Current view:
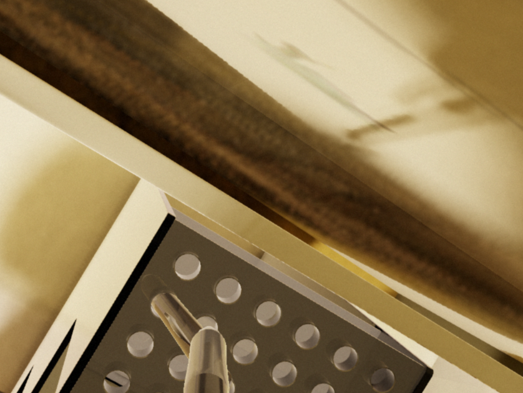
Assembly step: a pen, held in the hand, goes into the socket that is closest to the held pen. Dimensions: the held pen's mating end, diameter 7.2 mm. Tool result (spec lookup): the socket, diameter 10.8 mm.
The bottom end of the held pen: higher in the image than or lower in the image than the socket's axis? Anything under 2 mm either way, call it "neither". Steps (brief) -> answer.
Leading end at [208, 331], socket at [187, 266]
Gap along the axis ≈ 71.0 mm
Pushed straight in, it lands at [187, 282]
Its miss has a component of 15.8 px toward the bottom of the picture
Scale that way ≈ 2.34 px/mm
Offset = 15.8 / 2.34 = 6.8 mm
=> Lower

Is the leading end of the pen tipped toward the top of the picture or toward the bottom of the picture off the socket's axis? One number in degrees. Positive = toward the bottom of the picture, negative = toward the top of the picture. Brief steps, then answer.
Leading end at [208, 331]
50 mm back along its center line: [206, 387]
If it were straight, that would be at [234, 389]
The difference has a component of 3.3 px toward the top of the picture
At about 3.98 px/mm, that's 3.3 / 3.98 = 0.8 mm
Its back end leans asin(0.8 / 50) = 1° that way, so its leading end points toward the bottom of the picture
=> 1
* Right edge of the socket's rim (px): [200, 266]
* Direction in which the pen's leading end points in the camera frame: [-0.01, -0.07, 1.00]
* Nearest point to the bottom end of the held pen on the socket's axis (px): [208, 310]
